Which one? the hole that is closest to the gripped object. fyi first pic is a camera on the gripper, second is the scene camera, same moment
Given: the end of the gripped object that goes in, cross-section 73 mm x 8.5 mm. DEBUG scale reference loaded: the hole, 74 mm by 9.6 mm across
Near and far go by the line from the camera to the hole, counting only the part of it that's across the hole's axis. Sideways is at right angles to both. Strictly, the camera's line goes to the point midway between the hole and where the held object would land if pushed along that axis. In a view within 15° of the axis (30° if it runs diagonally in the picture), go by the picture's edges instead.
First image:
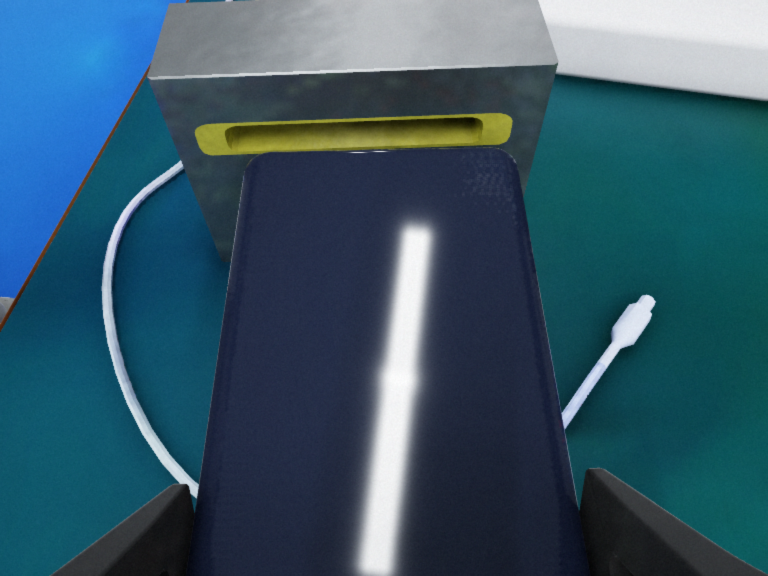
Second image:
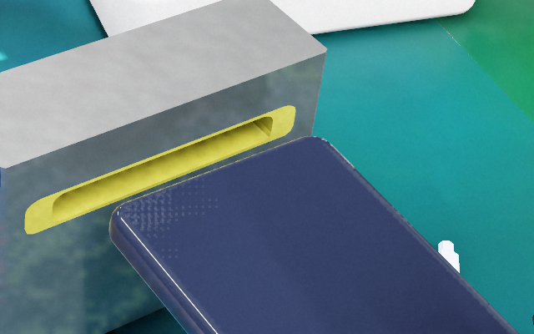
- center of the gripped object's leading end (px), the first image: (380, 156)
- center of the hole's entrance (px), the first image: (354, 134)
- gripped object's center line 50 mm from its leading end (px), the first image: (383, 316)
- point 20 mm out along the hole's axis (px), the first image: (355, 185)
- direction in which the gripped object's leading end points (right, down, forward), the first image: [-0.01, -0.85, 0.52]
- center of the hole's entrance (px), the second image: (167, 166)
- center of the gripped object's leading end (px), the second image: (213, 176)
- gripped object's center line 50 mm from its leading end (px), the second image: (321, 295)
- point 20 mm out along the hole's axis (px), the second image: (208, 208)
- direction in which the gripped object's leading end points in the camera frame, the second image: [-0.58, -0.61, 0.54]
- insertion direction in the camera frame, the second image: [-0.60, -0.57, 0.56]
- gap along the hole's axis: 11.6 mm
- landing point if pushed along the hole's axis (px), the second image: (189, 152)
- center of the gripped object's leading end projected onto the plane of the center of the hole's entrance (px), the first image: (379, 128)
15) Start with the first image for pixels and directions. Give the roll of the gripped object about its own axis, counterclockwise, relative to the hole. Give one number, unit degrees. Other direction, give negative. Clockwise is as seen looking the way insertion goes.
0
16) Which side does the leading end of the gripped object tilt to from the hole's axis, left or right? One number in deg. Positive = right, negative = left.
1
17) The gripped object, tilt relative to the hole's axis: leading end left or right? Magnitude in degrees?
right, 1°
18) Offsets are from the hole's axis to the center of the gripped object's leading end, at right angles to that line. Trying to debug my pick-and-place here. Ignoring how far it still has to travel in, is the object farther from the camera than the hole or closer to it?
Closer
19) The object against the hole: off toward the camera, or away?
toward the camera
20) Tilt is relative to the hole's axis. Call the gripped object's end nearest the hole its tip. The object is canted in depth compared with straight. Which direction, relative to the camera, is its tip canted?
Toward the camera
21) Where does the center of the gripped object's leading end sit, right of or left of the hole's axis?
right
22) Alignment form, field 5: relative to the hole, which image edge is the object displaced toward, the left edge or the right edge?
Right edge
